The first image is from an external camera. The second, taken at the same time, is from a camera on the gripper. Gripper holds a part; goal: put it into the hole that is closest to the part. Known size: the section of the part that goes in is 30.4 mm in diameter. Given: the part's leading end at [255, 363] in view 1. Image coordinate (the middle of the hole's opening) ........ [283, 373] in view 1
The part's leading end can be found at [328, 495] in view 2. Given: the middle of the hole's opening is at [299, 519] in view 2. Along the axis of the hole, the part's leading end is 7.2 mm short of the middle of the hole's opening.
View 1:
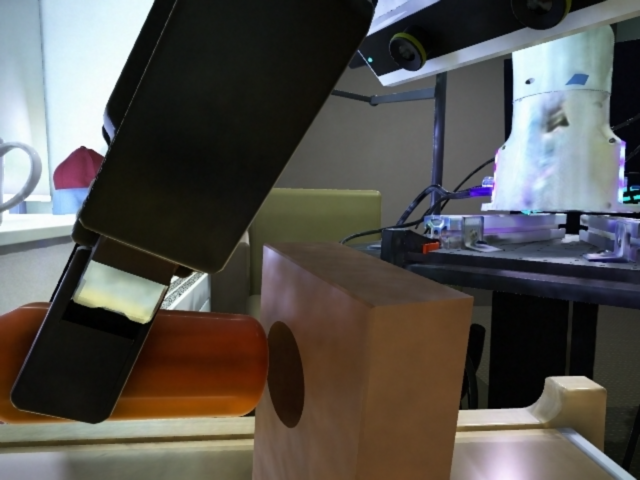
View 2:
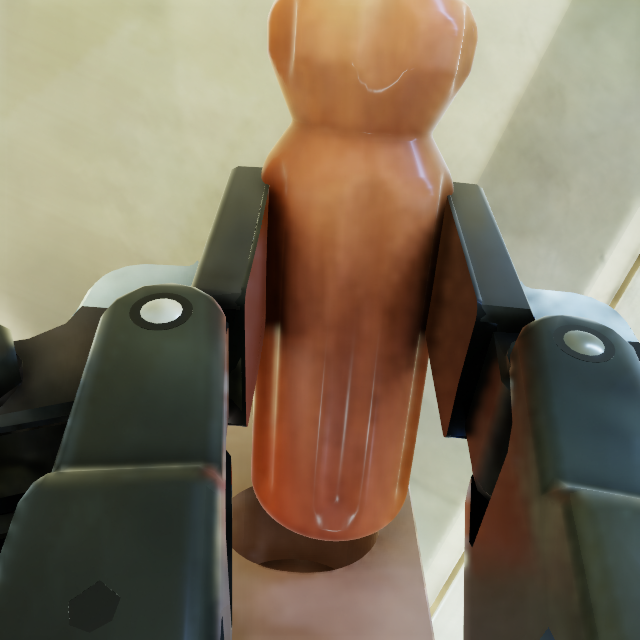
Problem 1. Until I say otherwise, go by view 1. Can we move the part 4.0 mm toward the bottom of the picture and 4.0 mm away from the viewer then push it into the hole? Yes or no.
No. That move goes the wrong way. Tilt the part's rear end 9° toward the bottom of the picture and 3° away from the viewer, pivoting on its leading end. Shift the part 4.0 mm toward the bottom of the picture and 4.0 mm toward the viewer. Then guide it straight in.
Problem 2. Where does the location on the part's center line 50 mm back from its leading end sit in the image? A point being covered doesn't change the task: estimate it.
[77, 359]
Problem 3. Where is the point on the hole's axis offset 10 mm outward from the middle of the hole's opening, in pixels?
[252, 377]
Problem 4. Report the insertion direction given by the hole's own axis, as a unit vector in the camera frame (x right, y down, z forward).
[0.89, -0.02, 0.45]
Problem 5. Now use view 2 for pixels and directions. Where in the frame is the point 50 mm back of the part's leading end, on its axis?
[352, 252]
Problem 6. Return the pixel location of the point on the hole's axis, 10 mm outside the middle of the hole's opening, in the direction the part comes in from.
[302, 475]
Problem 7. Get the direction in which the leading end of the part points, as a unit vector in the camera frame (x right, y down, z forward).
[-0.07, 0.91, 0.40]
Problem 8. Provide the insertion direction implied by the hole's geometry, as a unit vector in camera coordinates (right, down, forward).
[-0.07, 0.97, 0.25]
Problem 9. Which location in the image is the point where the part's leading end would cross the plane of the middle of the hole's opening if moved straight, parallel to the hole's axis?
[325, 527]
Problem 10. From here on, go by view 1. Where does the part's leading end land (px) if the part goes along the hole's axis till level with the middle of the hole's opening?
[277, 360]
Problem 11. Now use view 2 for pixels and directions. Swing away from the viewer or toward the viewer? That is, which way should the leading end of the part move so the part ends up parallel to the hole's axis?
Toward
